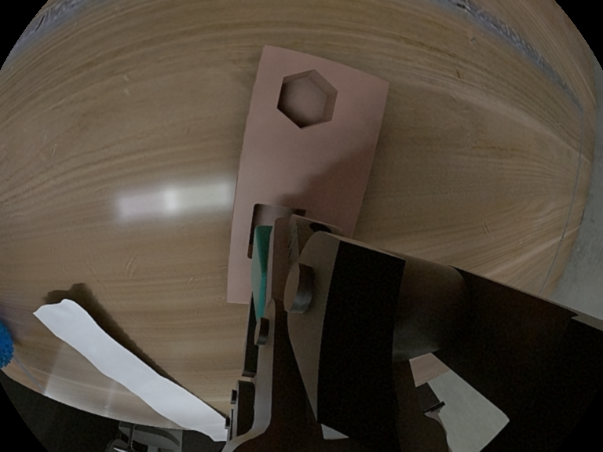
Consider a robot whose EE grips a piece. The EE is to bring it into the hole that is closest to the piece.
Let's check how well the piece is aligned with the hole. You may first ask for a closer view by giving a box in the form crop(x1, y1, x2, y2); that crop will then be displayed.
crop(200, 170, 350, 320)
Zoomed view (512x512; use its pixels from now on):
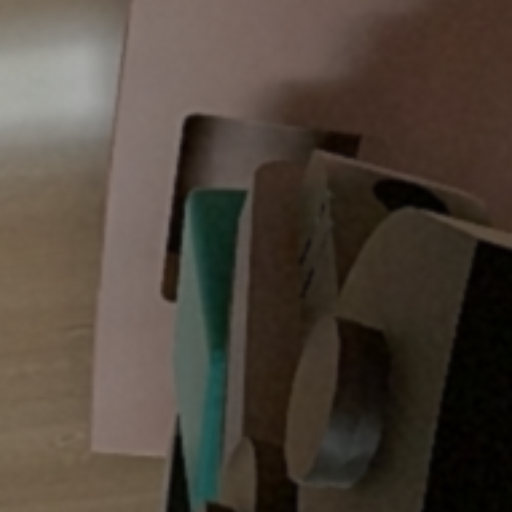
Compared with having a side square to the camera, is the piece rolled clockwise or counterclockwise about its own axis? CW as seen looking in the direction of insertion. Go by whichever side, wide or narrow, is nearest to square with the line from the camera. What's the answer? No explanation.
Clockwise
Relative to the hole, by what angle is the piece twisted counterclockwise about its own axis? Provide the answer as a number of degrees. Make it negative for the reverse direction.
3.0
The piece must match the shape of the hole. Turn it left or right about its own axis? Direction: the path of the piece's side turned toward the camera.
Right
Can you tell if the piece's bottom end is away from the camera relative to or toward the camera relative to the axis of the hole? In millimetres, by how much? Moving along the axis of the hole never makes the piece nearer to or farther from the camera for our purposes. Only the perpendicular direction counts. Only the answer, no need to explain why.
Away, 0.1 mm
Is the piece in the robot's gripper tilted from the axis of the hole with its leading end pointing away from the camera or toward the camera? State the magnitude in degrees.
Toward, 11.8 degrees
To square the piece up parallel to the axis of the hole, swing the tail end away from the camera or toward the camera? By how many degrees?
Toward, 11.8 degrees
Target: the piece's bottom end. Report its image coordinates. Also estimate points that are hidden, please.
(291, 280)
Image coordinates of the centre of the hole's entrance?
(274, 222)
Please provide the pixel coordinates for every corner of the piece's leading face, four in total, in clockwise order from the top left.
(186, 181), (425, 190), (375, 356), (170, 360)
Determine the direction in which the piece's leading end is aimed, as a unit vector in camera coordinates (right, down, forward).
[-0.24, -0.55, 0.80]
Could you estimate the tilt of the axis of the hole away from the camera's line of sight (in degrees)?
25.5 degrees
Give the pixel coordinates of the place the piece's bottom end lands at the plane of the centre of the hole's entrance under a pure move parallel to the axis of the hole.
(274, 223)
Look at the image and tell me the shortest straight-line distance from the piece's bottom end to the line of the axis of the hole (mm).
0.1 mm
